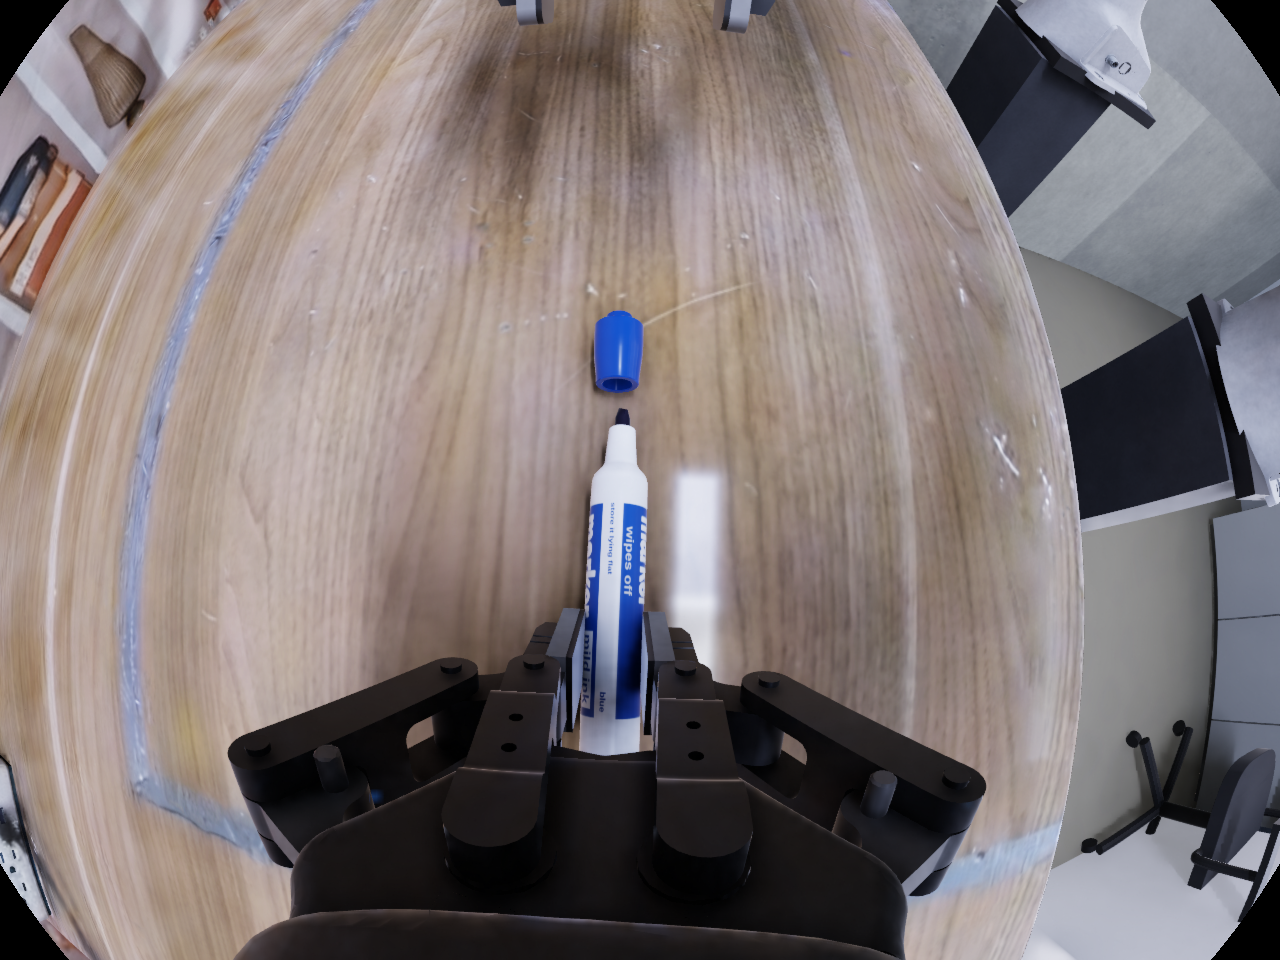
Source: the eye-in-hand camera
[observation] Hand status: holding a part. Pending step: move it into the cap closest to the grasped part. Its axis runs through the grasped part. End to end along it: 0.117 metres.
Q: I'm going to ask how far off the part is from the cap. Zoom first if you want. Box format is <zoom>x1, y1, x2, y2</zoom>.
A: <zoom>520, 360, 710, 550</zoom>
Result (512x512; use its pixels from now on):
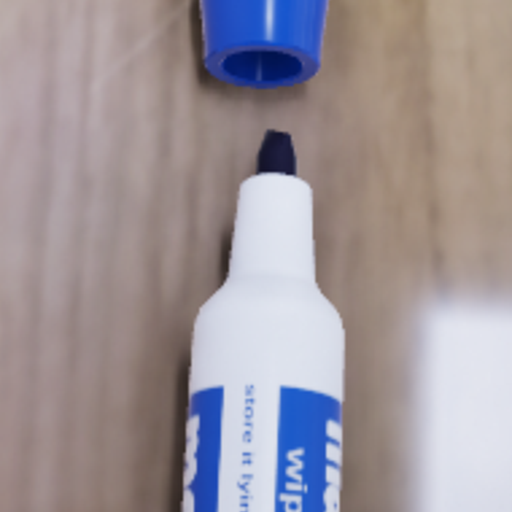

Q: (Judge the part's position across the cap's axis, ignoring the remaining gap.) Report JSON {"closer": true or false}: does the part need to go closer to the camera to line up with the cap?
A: {"closer": false}

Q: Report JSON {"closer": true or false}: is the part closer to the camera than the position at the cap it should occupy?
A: {"closer": true}

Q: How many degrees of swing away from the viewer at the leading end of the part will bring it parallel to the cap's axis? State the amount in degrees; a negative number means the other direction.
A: -4.3
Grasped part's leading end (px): (274, 125)
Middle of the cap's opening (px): (262, 67)
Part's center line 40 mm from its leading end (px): (259, 435)
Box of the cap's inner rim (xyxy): [222, 51, 302, 82]
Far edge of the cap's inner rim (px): (262, 82)
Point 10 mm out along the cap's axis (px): (260, 138)
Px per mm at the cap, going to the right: 7.6
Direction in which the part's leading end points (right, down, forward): [0.03, -0.96, 0.29]
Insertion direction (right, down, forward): [0.01, -0.98, 0.22]
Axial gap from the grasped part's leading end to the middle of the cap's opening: 9.5 mm
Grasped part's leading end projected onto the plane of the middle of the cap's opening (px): (276, 57)
